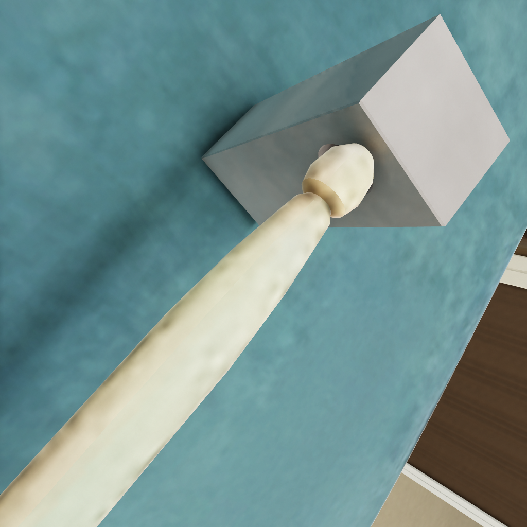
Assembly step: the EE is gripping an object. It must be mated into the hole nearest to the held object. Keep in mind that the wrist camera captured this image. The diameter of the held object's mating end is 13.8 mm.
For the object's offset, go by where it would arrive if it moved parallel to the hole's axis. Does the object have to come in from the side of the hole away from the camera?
No
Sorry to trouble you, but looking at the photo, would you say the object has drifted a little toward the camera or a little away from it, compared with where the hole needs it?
toward
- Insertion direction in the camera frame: [0.63, -0.72, 0.29]
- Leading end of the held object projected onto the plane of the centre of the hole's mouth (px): (367, 147)
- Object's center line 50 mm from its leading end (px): (220, 315)
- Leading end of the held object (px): (364, 150)
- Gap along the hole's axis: 1.1 mm
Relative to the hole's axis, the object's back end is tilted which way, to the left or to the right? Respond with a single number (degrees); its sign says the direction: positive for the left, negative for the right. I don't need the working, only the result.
0
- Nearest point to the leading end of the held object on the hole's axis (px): (342, 173)
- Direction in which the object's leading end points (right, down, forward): [0.63, -0.72, 0.30]
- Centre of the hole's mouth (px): (345, 170)
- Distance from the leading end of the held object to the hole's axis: 13.9 mm
